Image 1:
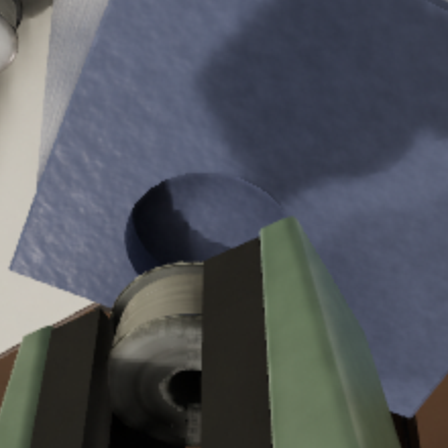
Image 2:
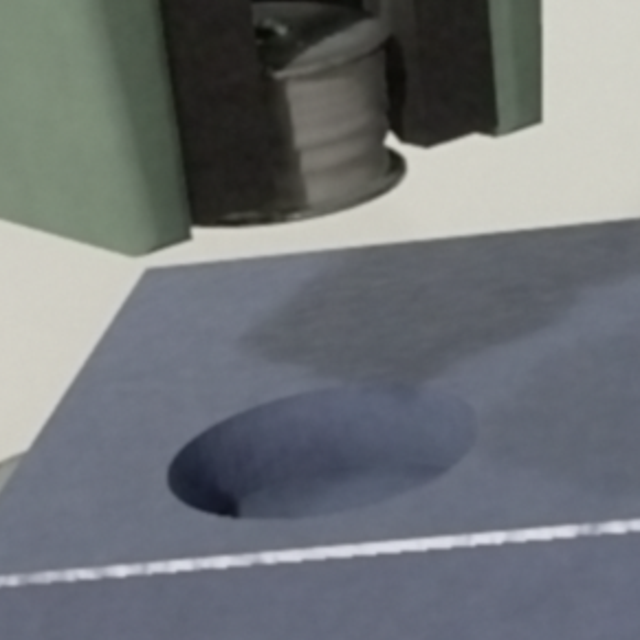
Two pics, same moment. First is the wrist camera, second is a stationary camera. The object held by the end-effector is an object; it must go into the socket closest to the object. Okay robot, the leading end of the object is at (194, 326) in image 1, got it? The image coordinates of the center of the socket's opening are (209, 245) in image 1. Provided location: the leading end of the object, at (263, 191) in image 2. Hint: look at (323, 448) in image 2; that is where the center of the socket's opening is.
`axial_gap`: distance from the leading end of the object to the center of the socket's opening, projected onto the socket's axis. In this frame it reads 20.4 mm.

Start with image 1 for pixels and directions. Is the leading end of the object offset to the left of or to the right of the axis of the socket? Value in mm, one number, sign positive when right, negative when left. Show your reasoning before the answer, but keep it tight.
Leading end at (194, 326), socket at (209, 245)
Gap along the axis ≈ 20.4 mm
Pushed straight in, it lands at (208, 235)
Its miss has a component of 2.5 px left
Scale that way ≈ 6.85 px/mm
Offset = 2.5 / 6.85 = 0.4 mm
Final answer: -0.4
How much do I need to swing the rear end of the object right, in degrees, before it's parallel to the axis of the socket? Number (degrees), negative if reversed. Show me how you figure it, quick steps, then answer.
Leading end at (194, 326)
10 mm back along its center line: (192, 379)
If it were straight, that would be at (186, 379)
The difference has a component of 6.1 px right
At about 8.2 px/mm, that's 6.1 / 8.2 = 0.7 mm
Its rear end leans asin(0.7 / 10) = 4° that way, so its leading end points left
Final answer: -4
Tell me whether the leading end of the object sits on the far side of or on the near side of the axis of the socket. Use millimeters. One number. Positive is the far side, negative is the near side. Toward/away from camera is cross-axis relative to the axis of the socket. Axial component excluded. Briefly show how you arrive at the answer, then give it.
Image 1: leading end at (194, 326), socket at (209, 245)
Image 2: leading end at (263, 191), socket at (323, 448)
Let g be the gap along the axis, d the offset away from image 1's camera, and s the offset to the right in image 1
s ≈ -0.4 mm
In image 1 it looks 10.6 mm out along the axis: 0.59 g + 0.81 d = 10.6
In image 2 it looks 19.5 mm out along the axis: 0.92 g - 0.38 d = 19.5
Solving: g = 20.4 mm, d = -1.8 mm
Final answer: -1.8
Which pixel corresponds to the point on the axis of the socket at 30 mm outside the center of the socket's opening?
(187, 387)
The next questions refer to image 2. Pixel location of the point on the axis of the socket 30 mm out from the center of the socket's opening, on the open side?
(242, 69)
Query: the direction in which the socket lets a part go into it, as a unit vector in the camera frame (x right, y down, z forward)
[0.12, 0.84, 0.54]
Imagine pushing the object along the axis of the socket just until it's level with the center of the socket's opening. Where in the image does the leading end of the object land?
(317, 440)
